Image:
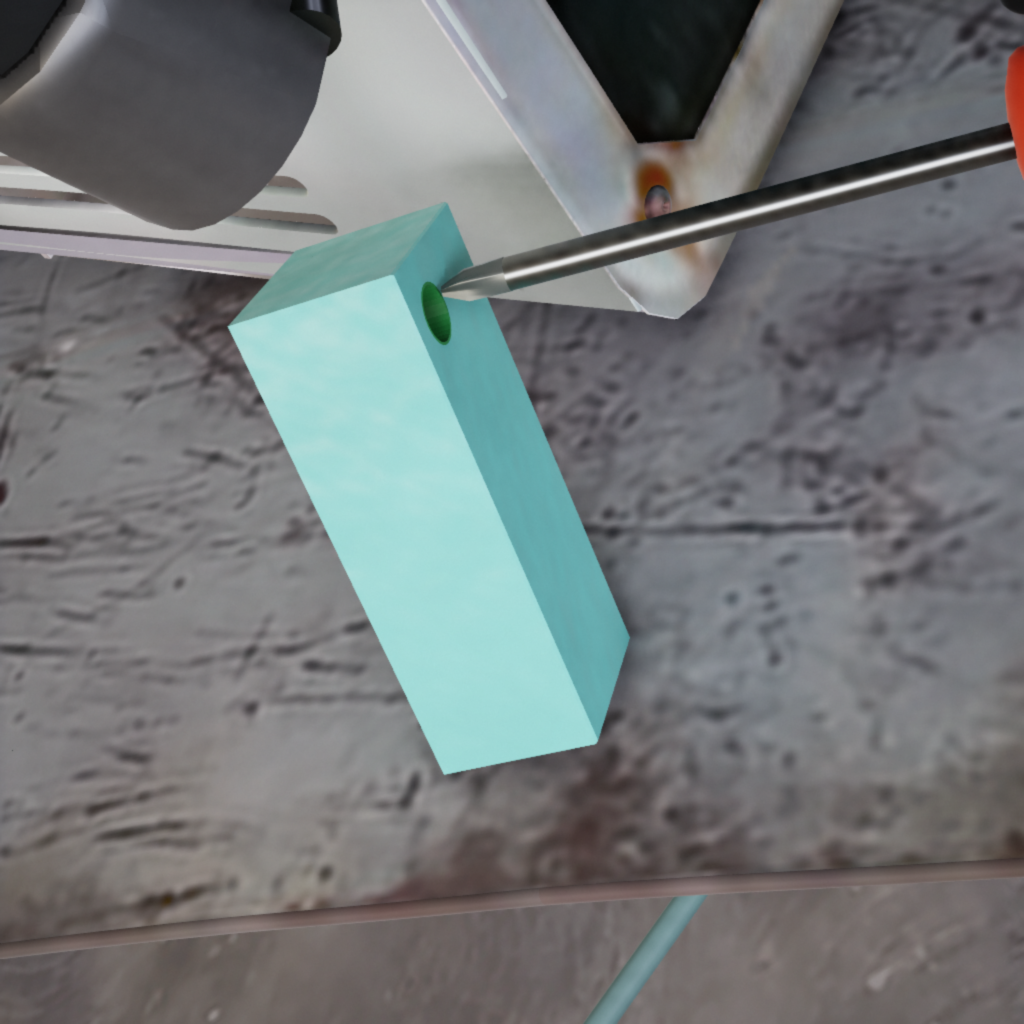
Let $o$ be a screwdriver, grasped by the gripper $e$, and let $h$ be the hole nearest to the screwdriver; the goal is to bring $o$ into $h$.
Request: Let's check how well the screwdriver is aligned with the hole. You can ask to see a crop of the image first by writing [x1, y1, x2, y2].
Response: [420, 210, 600, 390]
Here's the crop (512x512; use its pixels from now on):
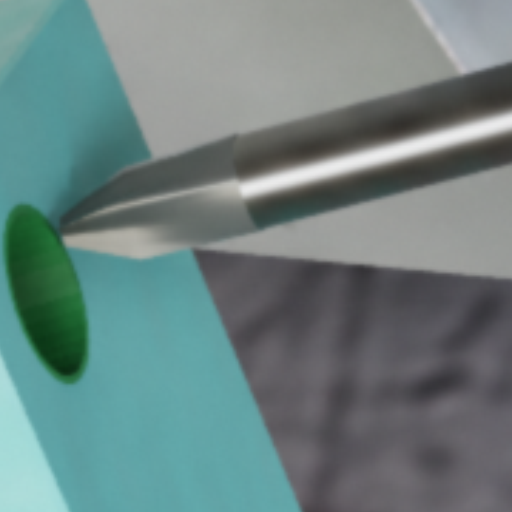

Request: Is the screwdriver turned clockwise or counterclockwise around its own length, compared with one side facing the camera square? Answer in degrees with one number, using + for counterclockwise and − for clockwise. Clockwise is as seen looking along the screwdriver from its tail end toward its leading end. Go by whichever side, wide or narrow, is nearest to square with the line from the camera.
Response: 29

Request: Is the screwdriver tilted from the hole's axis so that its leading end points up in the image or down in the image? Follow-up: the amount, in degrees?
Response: 2° up

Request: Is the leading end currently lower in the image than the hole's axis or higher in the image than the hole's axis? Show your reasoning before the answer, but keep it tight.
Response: Leading end at [62, 231], hole at [46, 293]
Gap along the axis ≈ 1.1 mm
Pushed straight in, it lands at [46, 236]
Its miss has a component of 54.9 px up in the image
Scale that way ≈ 16.76 px/mm
Offset = 54.9 / 16.76 = 3.3 mm
Answer: Higher

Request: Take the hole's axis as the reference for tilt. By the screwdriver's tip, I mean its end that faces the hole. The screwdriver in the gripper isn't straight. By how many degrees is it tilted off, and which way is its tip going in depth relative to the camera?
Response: 6°, tip toward the camera

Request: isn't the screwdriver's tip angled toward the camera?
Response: yes

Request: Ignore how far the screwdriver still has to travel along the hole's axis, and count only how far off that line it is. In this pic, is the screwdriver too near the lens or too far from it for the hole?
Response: Too far
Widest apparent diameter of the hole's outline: 170 px
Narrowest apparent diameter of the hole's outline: 63 px
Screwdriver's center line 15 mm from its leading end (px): [297, 169]
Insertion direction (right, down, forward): [-0.90, 0.23, 0.36]
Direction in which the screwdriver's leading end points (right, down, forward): [-0.94, 0.22, 0.26]
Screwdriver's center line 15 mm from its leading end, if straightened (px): [287, 162]
